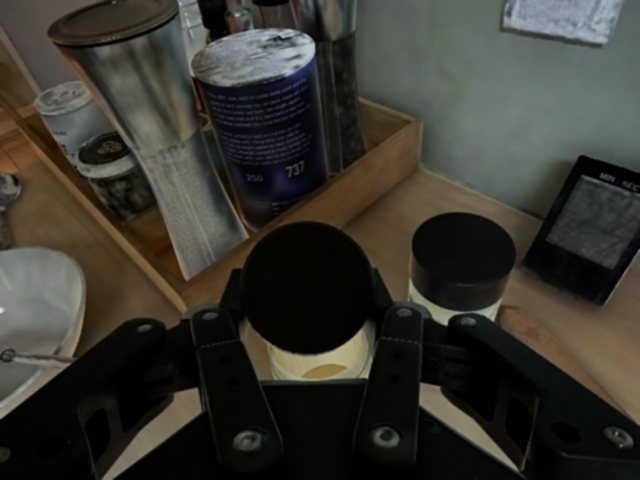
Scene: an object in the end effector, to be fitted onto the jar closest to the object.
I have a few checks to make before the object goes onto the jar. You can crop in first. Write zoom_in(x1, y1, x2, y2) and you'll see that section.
zoom_in(210, 160, 470, 420)
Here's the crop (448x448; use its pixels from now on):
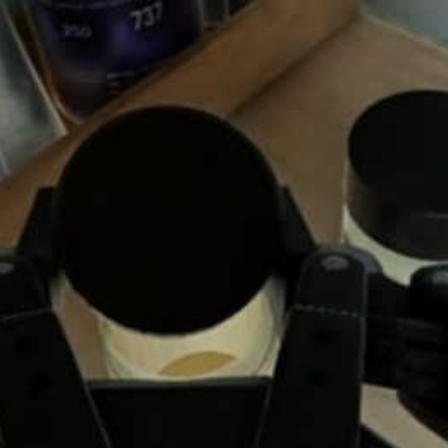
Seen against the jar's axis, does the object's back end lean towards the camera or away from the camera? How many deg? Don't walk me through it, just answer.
towards, 28 deg
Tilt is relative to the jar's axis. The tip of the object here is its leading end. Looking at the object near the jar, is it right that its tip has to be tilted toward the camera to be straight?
Yes
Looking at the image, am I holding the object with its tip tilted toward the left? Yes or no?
Yes
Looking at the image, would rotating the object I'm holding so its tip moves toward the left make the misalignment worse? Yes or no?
Yes
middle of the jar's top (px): (183, 301)
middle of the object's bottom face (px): (166, 223)
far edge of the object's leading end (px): (149, 119)
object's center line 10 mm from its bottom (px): (169, 214)
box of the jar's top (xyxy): [98, 231, 269, 383]
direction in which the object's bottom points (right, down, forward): [-0.08, 0.30, 0.95]
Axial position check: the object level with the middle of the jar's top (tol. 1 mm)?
no
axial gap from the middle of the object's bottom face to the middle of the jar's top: 33.3 mm
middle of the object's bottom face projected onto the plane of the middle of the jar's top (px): (183, 300)
